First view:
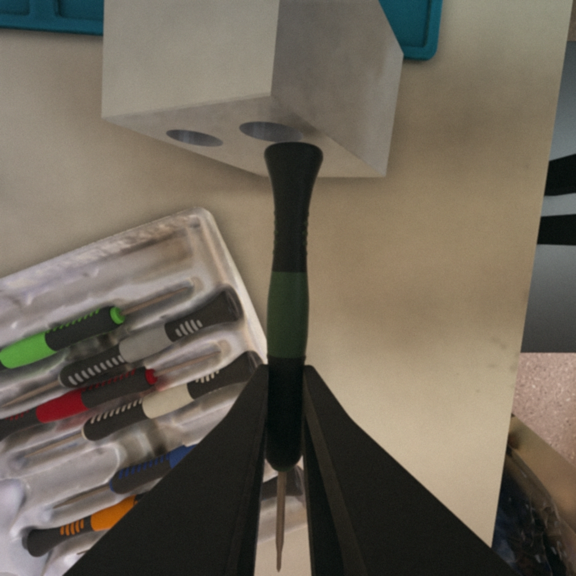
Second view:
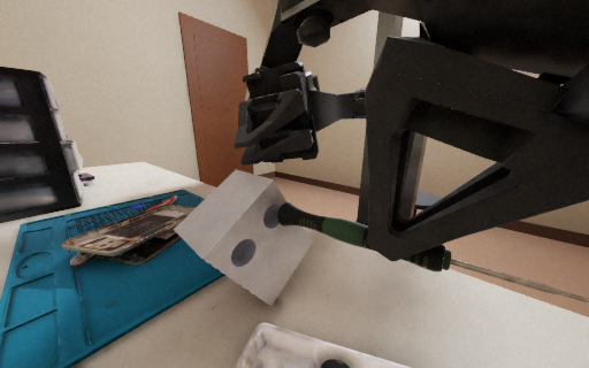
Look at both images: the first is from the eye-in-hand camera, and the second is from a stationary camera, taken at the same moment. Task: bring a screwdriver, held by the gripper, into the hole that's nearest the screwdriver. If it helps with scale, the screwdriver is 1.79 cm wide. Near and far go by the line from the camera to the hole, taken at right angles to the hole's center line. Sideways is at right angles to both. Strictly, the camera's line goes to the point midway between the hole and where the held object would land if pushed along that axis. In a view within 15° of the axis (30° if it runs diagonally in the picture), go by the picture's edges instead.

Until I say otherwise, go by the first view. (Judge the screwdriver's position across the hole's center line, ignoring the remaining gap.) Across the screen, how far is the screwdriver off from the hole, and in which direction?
7.1 mm to the right

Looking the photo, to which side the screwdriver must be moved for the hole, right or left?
Left

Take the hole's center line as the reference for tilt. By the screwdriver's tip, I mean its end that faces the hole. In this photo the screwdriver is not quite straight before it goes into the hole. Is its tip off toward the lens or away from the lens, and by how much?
Away from the lens, 3°

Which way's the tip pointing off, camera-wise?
Away from the camera.

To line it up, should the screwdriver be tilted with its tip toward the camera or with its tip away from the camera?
Tilt it 3° with its tip toward the camera.

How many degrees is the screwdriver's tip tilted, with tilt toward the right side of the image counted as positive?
-4°
